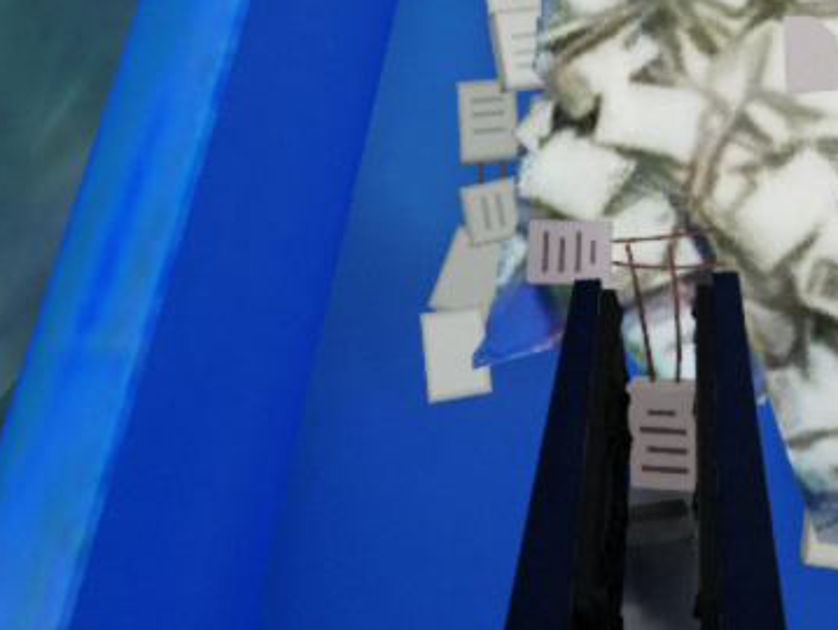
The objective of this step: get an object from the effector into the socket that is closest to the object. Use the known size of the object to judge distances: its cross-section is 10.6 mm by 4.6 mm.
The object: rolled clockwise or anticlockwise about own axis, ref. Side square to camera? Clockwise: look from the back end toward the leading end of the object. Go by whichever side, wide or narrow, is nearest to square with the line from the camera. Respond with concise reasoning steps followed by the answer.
Across its leading end, its midline runs from (634, 480) to (707, 485)
Square to the camera, that would run from (633, 486) to (708, 480)
So it's rolled about 17° clockwise
=> Clockwise

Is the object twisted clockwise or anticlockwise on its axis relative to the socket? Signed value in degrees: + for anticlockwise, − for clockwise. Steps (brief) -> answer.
Across its leading end, its midline runs from (634, 480) to (707, 485)
Matched to the socket, that would run from (633, 488) to (707, 477)
So it's rolled about 23° clockwise
=> -23

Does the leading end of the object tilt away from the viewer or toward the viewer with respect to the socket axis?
Away

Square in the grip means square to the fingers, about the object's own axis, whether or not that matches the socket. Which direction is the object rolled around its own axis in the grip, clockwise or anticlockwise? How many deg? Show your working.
Across its leading end, its midline runs from (634, 480) to (707, 485)
Square in the fingers, that would run from (633, 484) to (708, 481)
So it's rolled about 13° clockwise
=> Clockwise, 13°
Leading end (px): (670, 483)
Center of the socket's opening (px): (642, 512)
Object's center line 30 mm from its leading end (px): (658, 275)
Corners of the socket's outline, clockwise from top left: (594, 510), (684, 498), (691, 515), (598, 527)
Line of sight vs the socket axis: 71°
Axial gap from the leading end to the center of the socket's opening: 3.1 mm
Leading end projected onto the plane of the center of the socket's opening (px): (672, 505)
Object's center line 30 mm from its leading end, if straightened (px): (656, 266)
